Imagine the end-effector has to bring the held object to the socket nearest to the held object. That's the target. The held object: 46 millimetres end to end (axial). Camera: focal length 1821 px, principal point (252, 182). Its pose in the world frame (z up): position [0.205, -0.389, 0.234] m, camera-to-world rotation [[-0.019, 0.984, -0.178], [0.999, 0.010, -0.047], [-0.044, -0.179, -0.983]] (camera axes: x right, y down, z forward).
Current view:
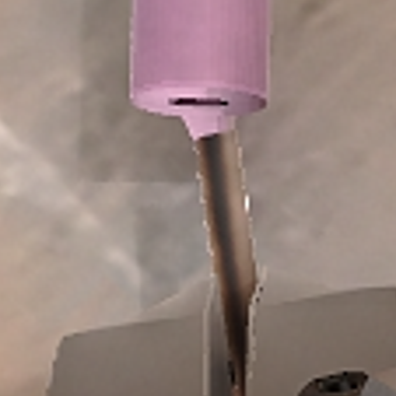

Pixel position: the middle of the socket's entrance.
(199, 102)

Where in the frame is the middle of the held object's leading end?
(215, 134)

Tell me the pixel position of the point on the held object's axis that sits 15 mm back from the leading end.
(237, 275)

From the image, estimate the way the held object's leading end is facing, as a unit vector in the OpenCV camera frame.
[-0.16, -0.97, 0.20]

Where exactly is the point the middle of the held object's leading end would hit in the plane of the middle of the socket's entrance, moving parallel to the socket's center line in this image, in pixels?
(216, 103)

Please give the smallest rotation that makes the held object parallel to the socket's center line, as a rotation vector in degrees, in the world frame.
[0, 1, -10]

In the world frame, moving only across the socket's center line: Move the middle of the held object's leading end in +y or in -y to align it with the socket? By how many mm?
2 mm -y

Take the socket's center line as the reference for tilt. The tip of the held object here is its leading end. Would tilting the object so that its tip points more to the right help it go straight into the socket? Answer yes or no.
yes

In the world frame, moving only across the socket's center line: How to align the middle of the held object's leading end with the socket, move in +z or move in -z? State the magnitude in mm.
0 mm

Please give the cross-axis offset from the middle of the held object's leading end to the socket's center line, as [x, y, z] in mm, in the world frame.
[0.0, -1.7, 0.1]
